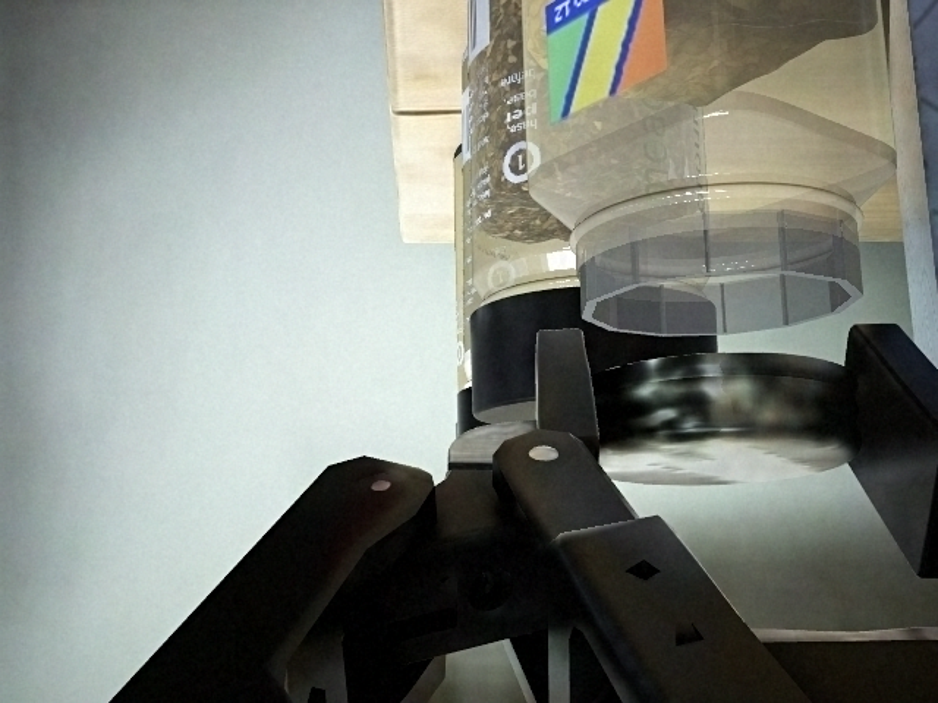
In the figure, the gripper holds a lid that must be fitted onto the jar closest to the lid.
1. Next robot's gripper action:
Swing the lid's rear end 5 degrees further from the camera, pivoting on its leading end. Move the lid 1.7 mm to the right and 20.9 mm nearer to the camera. Then push it straight on.
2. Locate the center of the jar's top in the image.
(716, 307)
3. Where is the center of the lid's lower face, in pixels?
(709, 390)
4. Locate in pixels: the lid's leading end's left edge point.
(569, 399)
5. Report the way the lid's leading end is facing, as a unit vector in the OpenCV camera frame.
[0.00, -0.96, 0.28]
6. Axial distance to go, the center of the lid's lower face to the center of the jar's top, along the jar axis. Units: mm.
8.5 mm
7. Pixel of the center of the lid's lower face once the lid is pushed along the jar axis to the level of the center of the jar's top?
(706, 338)
